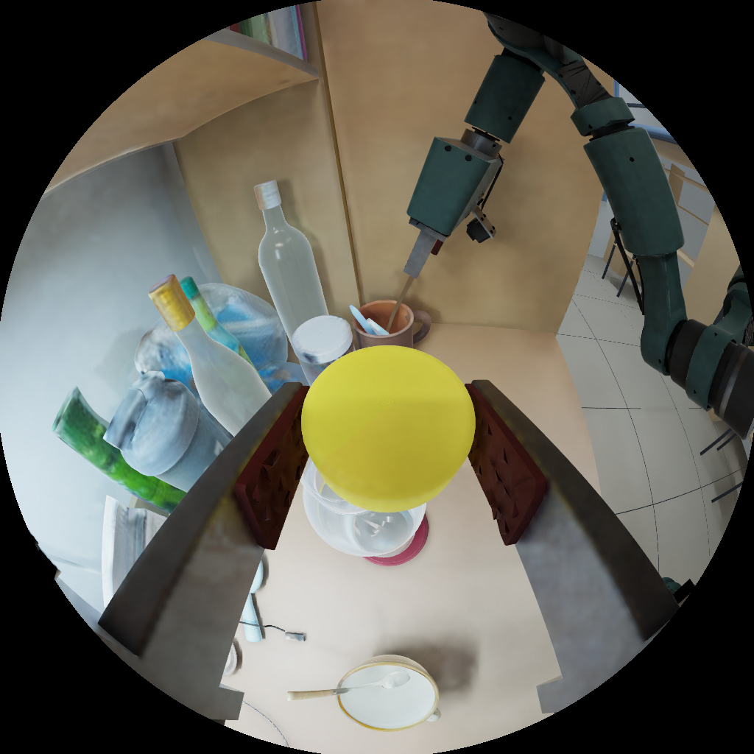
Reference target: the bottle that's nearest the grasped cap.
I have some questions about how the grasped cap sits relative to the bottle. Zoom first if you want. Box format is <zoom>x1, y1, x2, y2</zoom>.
<zoom>240, 240, 610, 610</zoom>
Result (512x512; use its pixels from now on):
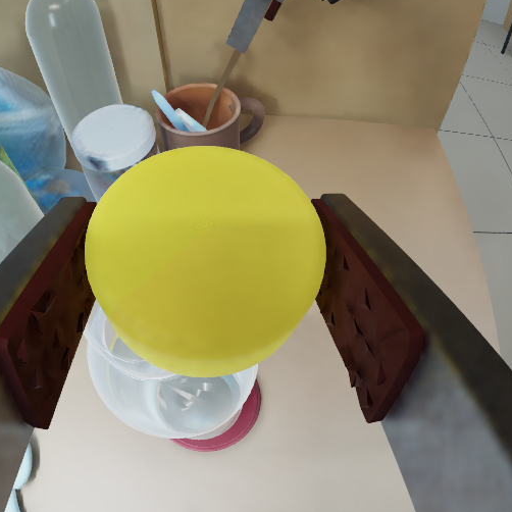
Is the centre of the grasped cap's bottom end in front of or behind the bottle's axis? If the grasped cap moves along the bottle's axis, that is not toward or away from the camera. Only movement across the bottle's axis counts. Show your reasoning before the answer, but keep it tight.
Lower end at (204, 275), bottle at (142, 302)
Gap along the axis ≈ 26.9 mm
Pushed straight on, it lands at (210, 320)
Its miss has a component of 39.7 px toward the viewer
Scale that way ≈ 3.45 px/mm
Offset = 39.7 / 3.45 = 11.5 mm
Answer: in front
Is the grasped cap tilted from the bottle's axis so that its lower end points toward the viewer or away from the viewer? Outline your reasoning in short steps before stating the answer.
Lower end at (204, 275)
10 mm back along its center line: (205, 251)
If it were straight, that would be at (200, 250)
The difference has a component of 2.7 px toward the viewer
At about 5.07 px/mm, that's 2.7 / 5.07 = 0.5 mm
Its back end leans asin(0.5 / 10) = 3° that way, so its lower end points away from the viewer
Answer: away
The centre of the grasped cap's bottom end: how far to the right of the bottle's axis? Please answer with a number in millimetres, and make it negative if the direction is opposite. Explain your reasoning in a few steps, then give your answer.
Lower end at (204, 275), bottle at (142, 302)
Gap along the axis ≈ 26.9 mm
Pushed straight on, it lands at (210, 320)
Its miss has a component of 57.6 px to the right
Scale that way ≈ 3.76 px/mm
Offset = 57.6 / 3.76 = 15.3 mm
Answer: 15.3
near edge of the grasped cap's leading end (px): (245, 370)
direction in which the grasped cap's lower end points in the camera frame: [0.01, 0.62, 0.79]
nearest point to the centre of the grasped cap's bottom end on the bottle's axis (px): (116, 254)
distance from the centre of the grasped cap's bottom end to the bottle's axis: 19.1 mm
